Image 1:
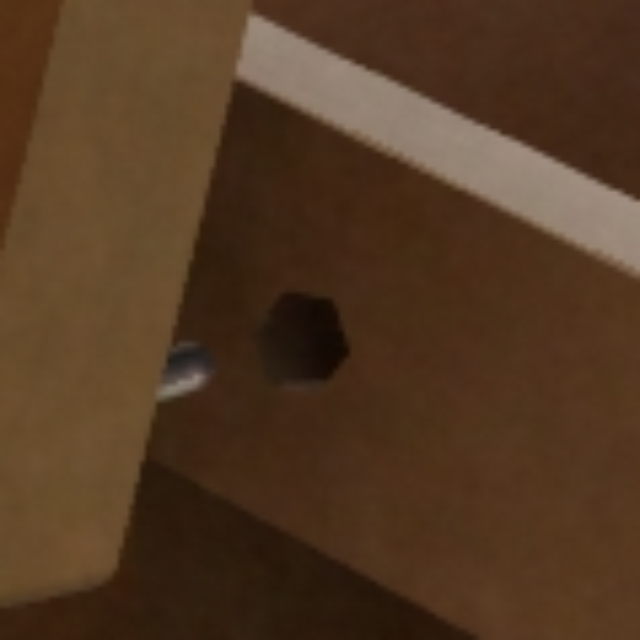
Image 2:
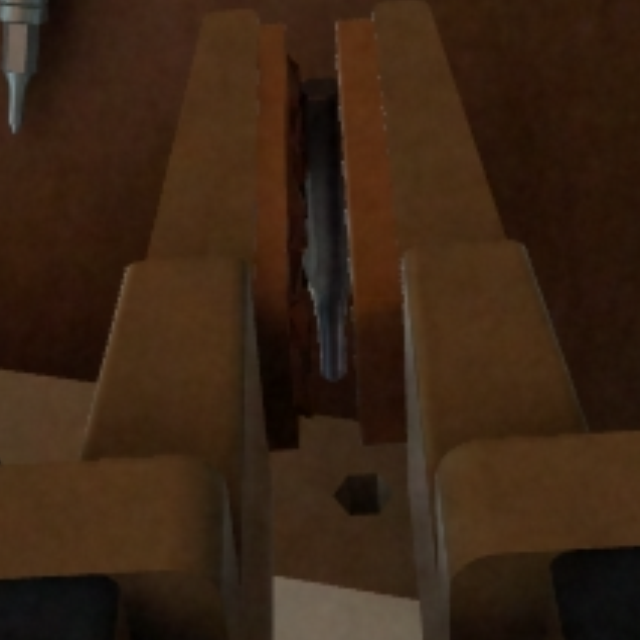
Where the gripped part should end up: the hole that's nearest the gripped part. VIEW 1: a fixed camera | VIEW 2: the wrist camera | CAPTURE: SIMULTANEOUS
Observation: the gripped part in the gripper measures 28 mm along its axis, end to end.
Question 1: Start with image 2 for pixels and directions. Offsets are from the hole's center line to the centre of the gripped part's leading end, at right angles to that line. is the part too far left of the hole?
yes
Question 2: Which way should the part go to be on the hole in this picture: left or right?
right
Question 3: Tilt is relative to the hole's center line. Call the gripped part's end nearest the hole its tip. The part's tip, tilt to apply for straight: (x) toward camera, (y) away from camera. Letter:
y
